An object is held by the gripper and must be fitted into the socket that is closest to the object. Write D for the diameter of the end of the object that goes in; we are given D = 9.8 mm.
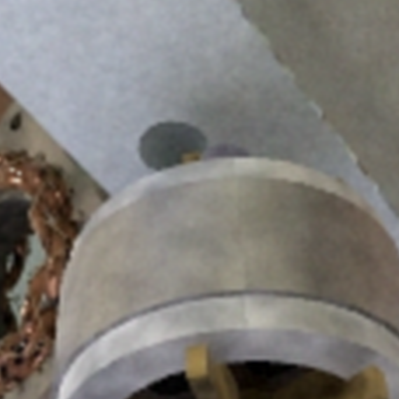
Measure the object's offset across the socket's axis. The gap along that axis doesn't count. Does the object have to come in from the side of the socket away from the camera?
No
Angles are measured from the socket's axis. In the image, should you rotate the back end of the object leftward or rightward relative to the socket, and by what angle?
Leftward, 2°
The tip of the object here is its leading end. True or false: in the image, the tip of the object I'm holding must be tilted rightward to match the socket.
True
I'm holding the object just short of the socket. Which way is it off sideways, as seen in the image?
Right.
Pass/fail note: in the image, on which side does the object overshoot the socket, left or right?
Right
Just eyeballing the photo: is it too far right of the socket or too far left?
It's too far right.
